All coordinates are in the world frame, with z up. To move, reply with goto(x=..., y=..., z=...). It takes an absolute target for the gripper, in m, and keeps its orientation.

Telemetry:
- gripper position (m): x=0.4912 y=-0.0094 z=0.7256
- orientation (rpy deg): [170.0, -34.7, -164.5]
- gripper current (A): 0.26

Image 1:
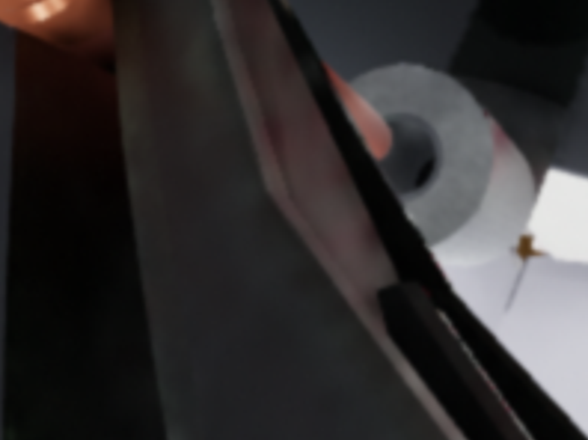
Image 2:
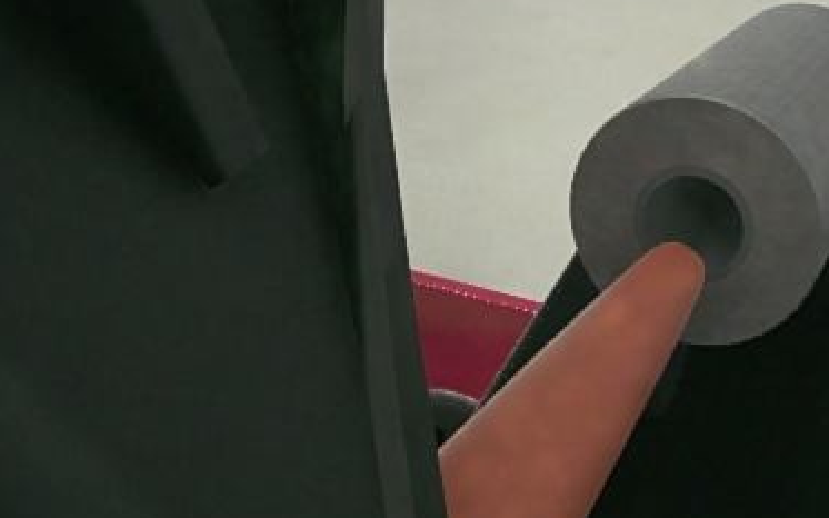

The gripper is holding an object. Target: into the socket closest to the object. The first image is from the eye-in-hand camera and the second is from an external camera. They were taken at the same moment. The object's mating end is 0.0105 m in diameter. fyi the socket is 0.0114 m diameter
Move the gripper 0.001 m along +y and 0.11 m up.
goto(x=0.4912, y=-0.0084, z=0.8356)
